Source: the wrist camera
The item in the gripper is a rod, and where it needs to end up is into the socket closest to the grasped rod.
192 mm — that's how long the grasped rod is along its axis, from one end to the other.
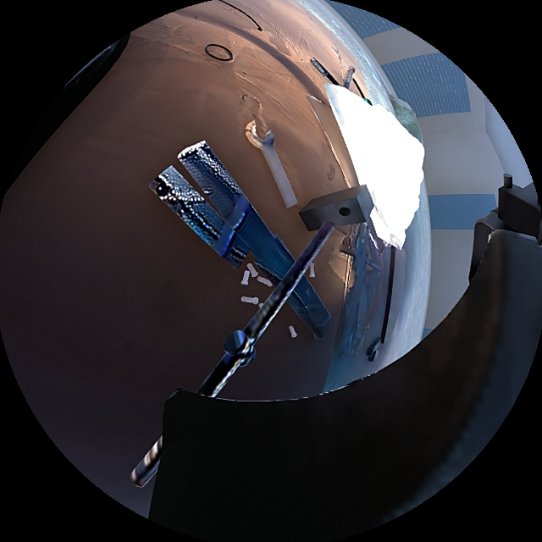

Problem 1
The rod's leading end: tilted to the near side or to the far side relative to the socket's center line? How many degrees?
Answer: 3° to the far side

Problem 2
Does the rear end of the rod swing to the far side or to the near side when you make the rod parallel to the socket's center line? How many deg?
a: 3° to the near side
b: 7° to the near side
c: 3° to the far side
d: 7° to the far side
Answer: c

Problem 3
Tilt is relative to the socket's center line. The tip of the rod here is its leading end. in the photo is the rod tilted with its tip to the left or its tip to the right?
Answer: left

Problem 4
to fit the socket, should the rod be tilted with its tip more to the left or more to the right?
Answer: right

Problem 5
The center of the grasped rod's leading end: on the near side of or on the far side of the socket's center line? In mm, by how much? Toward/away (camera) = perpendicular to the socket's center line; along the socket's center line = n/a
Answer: 3 mm to the far side

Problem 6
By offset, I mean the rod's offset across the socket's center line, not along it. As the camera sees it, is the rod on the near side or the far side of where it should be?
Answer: the far side

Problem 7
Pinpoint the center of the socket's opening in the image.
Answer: (344, 211)

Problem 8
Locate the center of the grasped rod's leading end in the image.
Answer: (329, 224)

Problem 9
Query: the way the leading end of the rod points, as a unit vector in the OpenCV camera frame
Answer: [0.54, -0.67, 0.51]

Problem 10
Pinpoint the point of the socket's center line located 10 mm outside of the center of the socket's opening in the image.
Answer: (340, 217)

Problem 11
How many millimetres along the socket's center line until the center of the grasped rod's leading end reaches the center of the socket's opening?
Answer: 21 mm

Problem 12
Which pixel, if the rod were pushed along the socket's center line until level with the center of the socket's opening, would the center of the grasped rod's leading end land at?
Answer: (339, 211)
